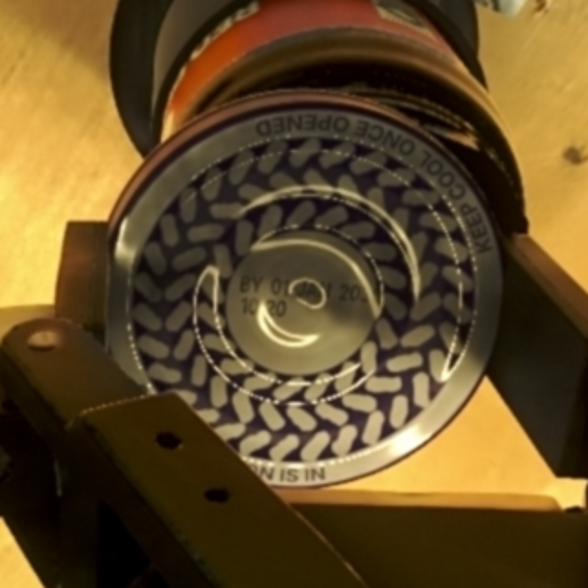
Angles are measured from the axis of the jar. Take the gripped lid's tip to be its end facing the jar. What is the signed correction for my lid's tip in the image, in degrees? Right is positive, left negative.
8°

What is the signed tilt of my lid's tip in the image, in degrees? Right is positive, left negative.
-8°

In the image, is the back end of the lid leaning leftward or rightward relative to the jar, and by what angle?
Rightward, 8°

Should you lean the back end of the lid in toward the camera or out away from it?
away

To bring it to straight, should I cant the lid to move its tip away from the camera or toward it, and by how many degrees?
Tip toward the camera, 9°

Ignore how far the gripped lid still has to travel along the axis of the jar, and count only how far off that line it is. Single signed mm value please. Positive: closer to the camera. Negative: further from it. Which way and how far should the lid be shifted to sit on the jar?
-5

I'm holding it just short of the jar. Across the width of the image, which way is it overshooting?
To the left.

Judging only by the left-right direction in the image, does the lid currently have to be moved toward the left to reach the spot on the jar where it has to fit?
No

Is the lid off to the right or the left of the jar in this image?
The left
